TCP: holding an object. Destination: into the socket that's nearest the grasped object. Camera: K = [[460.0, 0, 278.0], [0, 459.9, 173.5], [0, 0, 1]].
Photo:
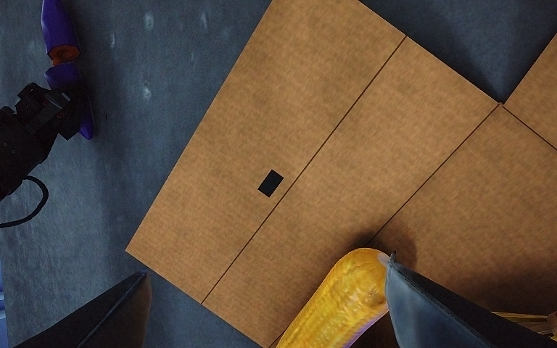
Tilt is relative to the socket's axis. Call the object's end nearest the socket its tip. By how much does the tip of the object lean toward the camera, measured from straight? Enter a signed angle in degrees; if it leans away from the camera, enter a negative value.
9°

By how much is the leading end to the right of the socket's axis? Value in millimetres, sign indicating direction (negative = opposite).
-10.3

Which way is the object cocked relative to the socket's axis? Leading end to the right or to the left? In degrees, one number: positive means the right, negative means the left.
-9

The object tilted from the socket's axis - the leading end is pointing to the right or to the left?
Left

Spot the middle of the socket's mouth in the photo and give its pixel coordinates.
[64, 53]

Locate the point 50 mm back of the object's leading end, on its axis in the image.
[73, 98]

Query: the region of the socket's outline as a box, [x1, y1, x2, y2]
[56, 49, 72, 57]

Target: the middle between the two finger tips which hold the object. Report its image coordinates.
[76, 90]

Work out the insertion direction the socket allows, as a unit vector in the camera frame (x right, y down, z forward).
[-0.32, -0.92, 0.24]

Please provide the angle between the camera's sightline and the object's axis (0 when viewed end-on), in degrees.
66°

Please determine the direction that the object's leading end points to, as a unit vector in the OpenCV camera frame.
[-0.41, -0.91, 0.04]

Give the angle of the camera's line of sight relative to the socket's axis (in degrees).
56°

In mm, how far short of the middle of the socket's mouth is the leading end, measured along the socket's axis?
3.3 mm

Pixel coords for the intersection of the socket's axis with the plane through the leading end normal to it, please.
[65, 55]

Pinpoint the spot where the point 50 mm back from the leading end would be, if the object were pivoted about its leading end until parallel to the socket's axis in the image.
[65, 97]
